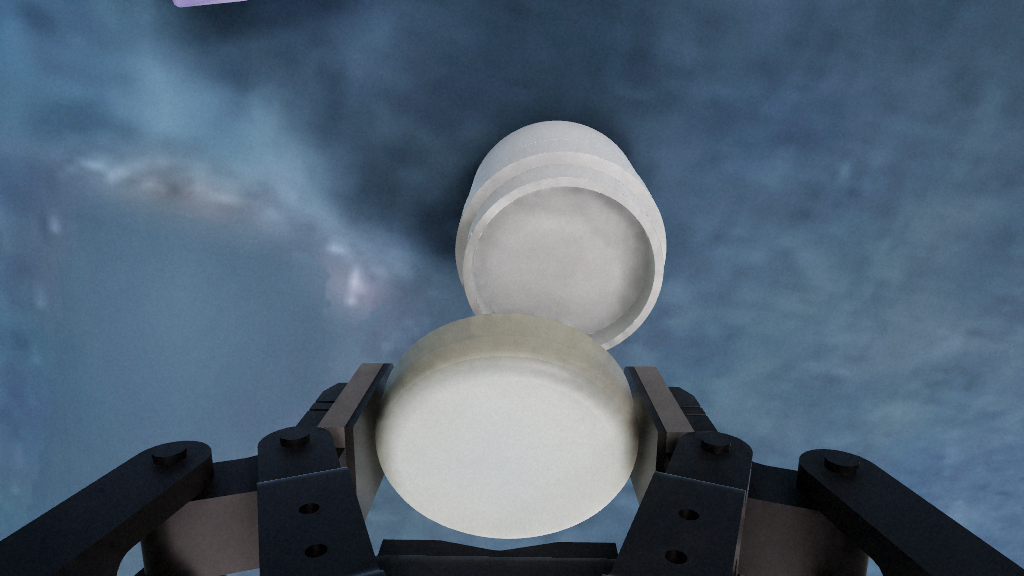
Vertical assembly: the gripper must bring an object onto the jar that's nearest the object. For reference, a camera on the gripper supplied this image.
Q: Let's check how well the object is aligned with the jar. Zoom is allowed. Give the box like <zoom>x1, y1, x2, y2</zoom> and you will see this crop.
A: <zoom>300, 26, 850, 576</zoom>
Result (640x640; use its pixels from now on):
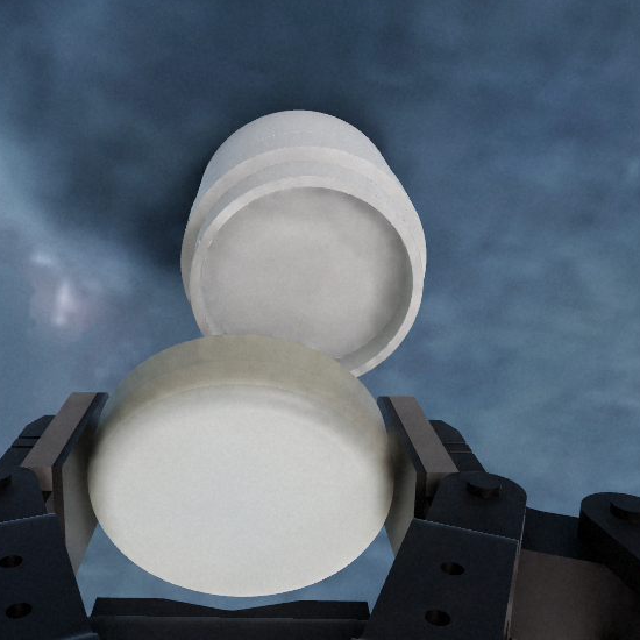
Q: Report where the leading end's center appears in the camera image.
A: (241, 452)
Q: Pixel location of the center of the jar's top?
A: (305, 289)
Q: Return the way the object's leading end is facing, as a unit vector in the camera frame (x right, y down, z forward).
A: [0.01, -0.53, 0.85]
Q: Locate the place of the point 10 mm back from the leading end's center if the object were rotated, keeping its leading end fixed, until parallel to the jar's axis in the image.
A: (240, 486)
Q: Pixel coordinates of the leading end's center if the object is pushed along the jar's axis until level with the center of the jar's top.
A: (243, 416)
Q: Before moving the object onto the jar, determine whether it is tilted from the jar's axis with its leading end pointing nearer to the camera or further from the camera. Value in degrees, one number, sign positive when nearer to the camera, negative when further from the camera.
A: +6.0
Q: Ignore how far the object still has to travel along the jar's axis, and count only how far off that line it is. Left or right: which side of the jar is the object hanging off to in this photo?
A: left
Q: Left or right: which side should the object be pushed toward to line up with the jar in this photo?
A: right
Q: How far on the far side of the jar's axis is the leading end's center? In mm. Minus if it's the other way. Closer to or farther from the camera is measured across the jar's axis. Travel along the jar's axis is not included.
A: +28.2
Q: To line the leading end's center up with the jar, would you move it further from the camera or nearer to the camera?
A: nearer
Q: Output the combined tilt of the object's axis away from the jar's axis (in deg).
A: 6.0 degrees
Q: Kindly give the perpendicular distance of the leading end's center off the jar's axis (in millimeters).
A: 30.9 mm
